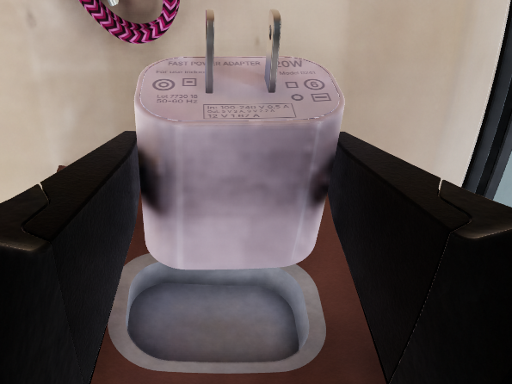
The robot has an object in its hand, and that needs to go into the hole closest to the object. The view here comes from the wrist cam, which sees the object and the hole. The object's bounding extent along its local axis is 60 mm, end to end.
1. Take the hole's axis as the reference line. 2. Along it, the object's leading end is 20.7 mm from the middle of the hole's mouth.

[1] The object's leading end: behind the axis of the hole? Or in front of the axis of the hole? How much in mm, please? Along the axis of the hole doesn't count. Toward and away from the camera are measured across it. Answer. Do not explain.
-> 12.0 mm behind

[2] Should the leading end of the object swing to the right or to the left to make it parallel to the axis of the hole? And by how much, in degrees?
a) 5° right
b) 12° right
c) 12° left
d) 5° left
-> d

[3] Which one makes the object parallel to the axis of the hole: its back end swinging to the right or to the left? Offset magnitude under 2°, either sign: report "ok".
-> Right

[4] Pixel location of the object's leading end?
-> x=230, y=228

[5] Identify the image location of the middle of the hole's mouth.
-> x=218, y=309

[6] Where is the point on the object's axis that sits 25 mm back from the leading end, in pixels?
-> x=235, y=153

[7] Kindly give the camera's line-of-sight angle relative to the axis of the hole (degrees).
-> 34

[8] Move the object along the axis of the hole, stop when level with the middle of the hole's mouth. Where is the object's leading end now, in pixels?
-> x=220, y=275

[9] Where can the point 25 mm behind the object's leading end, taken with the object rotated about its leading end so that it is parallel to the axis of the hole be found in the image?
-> x=244, y=154
